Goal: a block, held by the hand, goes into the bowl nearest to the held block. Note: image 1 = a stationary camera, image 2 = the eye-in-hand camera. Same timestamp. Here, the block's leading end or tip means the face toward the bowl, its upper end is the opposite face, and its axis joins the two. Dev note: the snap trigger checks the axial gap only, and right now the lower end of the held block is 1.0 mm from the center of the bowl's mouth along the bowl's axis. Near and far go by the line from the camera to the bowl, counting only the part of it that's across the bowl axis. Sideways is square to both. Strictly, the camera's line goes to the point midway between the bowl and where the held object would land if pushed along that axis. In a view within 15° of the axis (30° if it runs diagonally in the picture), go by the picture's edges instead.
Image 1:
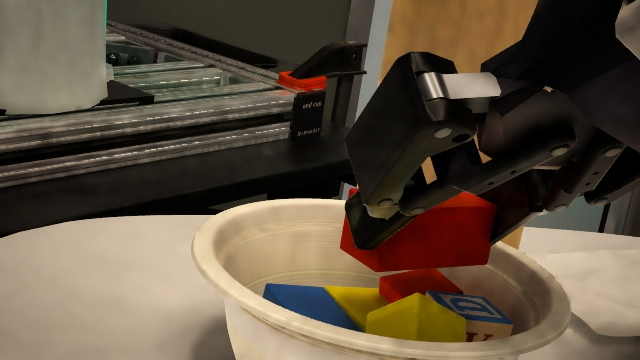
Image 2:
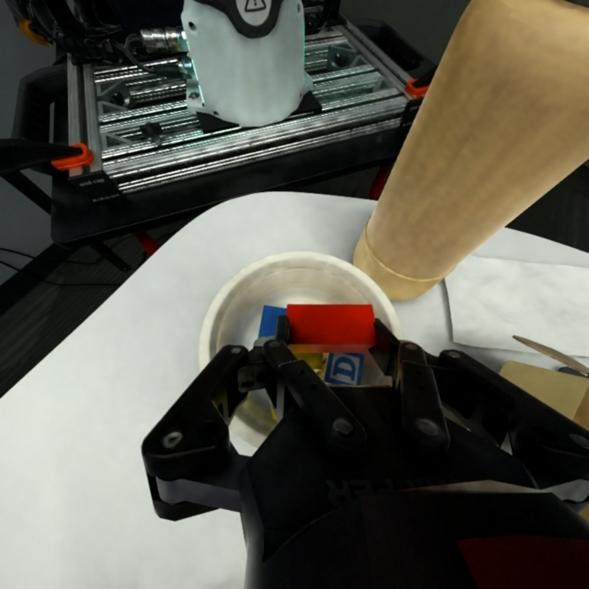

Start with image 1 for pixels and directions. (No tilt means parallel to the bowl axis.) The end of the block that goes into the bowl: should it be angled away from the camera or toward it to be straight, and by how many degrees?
Away from the camera, 2.0°

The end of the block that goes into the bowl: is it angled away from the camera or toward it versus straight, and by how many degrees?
Toward the camera, 2.0°

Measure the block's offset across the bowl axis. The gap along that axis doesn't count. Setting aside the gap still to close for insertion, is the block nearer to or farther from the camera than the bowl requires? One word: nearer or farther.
farther

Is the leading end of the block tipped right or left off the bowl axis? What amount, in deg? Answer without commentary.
right, 0.4°
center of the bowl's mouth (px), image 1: [382, 262]
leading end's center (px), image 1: [414, 257]
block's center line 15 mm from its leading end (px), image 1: [420, 223]
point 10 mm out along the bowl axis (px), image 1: [386, 240]
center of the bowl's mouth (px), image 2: [302, 336]
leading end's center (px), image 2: [325, 334]
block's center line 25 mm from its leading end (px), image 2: [331, 323]
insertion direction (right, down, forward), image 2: [-0.02, 0.41, 0.91]
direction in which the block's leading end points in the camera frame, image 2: [-0.04, 0.44, 0.90]
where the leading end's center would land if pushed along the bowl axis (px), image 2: [325, 335]
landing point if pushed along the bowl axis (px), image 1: [413, 259]
